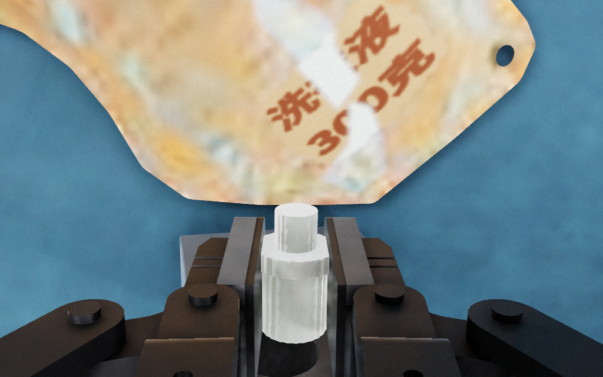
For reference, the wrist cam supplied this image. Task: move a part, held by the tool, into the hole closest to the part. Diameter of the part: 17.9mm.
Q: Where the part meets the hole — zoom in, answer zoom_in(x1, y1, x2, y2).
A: zoom_in(170, 157, 390, 377)
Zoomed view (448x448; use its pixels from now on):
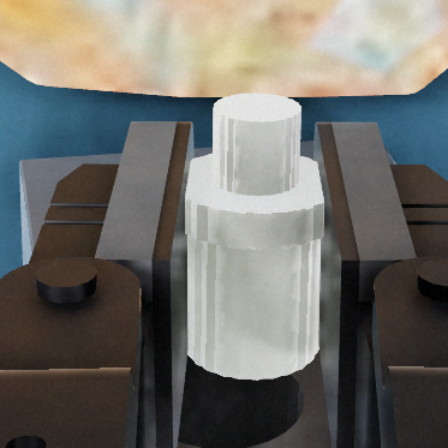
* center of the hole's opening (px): [222, 397]
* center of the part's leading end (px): [251, 349]
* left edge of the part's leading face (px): [183, 347]
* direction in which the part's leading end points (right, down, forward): [-0.03, 0.95, 0.30]
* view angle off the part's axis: 61°
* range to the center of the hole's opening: 17.0 cm
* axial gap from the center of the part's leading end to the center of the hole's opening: 10 mm
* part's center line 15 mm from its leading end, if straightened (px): [255, 227]
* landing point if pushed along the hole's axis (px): [248, 425]
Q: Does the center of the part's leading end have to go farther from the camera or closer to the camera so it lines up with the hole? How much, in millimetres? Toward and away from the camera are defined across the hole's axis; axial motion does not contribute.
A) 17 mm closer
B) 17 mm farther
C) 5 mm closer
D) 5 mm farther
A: D
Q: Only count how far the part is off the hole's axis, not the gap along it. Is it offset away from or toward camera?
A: Toward
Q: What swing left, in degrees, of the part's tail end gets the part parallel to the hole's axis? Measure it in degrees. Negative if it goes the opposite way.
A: 0
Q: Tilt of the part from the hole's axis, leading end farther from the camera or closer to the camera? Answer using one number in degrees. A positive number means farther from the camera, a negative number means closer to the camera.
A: -5
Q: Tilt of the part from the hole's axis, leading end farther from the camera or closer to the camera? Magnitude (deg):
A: 5° closer
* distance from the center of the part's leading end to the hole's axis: 6 mm
